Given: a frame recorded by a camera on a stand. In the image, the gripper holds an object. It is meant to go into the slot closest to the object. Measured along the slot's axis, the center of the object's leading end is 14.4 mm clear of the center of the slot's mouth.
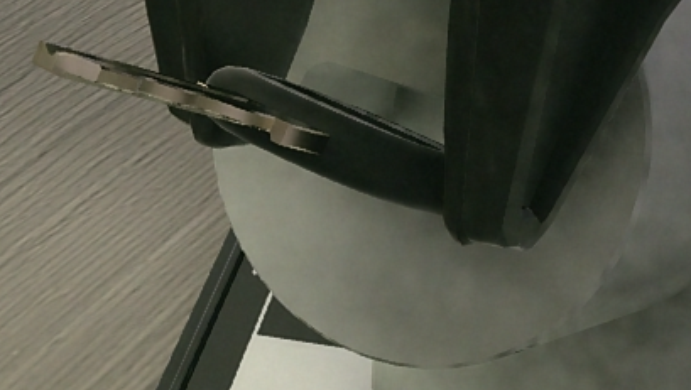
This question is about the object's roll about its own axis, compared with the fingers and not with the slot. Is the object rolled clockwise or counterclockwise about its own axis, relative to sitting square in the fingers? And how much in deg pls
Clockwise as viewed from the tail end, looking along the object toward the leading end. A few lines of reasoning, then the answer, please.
Across its leading end, its midline runs from (390, 182) to (412, 130)
Square in the fingers, that would run from (392, 183) to (410, 129)
So it's rolled about 5° clockwise
Answer: 5° clockwise
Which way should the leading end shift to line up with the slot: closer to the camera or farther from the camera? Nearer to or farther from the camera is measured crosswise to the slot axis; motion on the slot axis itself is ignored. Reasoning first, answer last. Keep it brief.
Leading end at (401, 156), slot at (413, 132)
Gap along the axis ≈ 14.4 mm
Pushed straight in, it lands at (458, 150)
Its miss has a component of 43.2 px closer to the camera
Scale that way ≈ 8.28 px/mm
Offset = 43.2 / 8.28 = 5.2 mm
Answer: farther
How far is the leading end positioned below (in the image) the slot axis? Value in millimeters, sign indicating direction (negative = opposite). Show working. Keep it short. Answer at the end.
Leading end at (401, 156), slot at (413, 132)
Gap along the axis ≈ 14.4 mm
Pushed straight in, it lands at (458, 150)
Its miss has a component of 21.9 px down in the image
Scale that way ≈ 8.93 px/mm
Offset = 21.9 / 8.93 = 2.5 mm
Answer: 2.5
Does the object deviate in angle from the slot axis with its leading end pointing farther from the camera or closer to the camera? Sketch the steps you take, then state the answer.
Leading end at (401, 156)
50 mm back along its center line: (156, 90)
If it were straight, that would be at (136, 184)
The difference has a component of 24.1 px closer to the camera
At about 10.17 px/mm, that's 24.1 / 10.17 = 2.4 mm
Its tail end leans asin(2.4 / 50) = 3° that way, so its leading end points farther from the camera
Answer: farther
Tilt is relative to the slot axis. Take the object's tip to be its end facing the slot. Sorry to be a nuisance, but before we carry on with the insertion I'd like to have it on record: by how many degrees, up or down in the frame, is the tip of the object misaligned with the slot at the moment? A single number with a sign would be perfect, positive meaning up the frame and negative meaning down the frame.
-9°
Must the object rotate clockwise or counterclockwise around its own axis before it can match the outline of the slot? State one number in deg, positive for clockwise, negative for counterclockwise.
-5
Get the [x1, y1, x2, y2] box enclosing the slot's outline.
[295, 61, 541, 208]
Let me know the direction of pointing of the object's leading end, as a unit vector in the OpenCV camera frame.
[0.55, 0.10, 0.83]
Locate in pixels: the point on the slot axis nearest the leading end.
(354, 137)
